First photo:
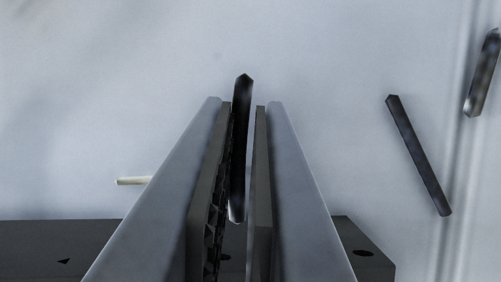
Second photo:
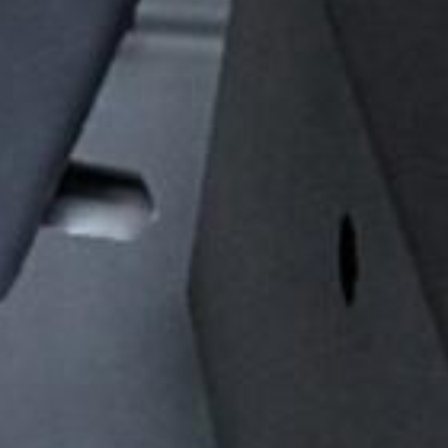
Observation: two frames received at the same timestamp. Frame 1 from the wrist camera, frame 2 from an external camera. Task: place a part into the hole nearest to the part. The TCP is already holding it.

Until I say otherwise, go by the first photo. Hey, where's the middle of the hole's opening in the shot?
[220, 256]
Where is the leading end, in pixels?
[236, 224]
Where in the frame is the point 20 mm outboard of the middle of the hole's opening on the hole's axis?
[221, 184]
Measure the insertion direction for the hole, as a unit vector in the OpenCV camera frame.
[-0.03, 0.98, 0.17]
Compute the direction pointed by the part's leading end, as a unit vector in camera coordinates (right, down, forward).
[-0.05, 0.94, 0.34]
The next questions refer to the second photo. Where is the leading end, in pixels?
[163, 211]
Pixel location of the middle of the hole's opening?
[347, 259]
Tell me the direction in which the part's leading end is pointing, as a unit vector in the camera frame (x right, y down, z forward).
[0.89, 0.24, 0.40]
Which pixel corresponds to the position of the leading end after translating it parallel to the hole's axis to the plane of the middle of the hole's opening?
[336, 218]
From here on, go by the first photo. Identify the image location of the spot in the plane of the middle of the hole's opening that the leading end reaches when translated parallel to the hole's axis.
[236, 256]
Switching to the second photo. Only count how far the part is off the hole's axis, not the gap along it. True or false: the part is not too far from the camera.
False
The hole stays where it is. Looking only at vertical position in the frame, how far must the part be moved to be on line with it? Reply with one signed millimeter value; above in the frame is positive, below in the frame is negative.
-2.1 mm
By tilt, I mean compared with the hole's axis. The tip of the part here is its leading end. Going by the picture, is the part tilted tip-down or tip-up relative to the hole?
tip-down
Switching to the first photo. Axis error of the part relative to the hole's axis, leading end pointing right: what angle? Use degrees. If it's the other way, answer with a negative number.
-1
